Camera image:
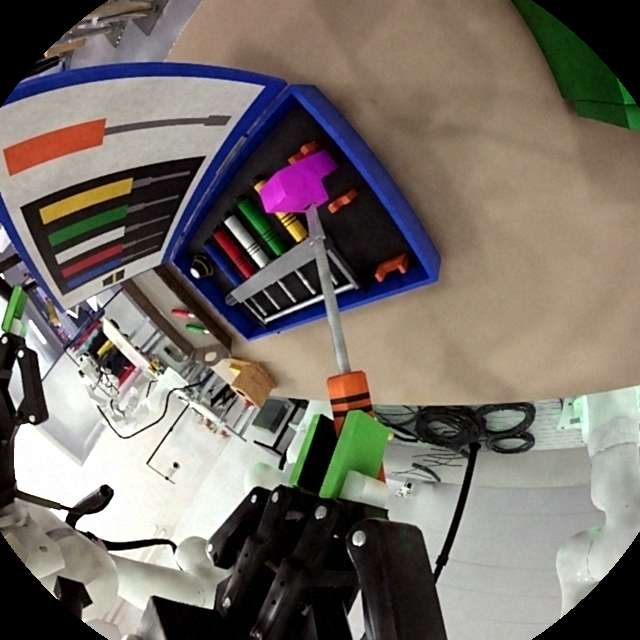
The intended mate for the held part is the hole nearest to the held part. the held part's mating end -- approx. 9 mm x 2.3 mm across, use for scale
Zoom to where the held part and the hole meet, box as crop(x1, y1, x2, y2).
crop(250, 160, 350, 260)
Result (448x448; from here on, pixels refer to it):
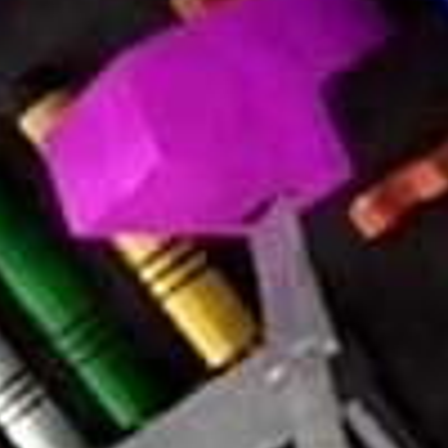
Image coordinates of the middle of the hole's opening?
[269, 206]
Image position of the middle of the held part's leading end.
[270, 212]
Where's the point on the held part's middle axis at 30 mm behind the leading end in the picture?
[309, 391]
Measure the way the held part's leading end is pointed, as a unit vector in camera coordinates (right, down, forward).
[-0.18, -0.94, 0.28]
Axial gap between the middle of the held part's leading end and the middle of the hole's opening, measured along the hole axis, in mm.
7.7 mm
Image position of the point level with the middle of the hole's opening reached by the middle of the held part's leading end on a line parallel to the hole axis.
[251, 165]
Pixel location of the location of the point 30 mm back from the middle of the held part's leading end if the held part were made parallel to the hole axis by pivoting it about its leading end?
[347, 410]
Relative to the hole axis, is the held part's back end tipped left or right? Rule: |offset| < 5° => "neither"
left
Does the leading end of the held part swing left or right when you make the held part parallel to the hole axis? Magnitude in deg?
left, 7°
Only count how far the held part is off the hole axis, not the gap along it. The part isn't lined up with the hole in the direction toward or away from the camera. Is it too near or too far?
Too near
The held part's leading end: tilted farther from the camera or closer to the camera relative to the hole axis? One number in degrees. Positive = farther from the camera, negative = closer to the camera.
20
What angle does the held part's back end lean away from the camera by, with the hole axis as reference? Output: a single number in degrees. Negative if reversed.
-20
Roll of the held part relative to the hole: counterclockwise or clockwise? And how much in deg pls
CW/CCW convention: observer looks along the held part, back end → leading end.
Unclear from this view: somewhere between 2° counterclockwise and 34° counterclockwise. A closer look or another angle would help.
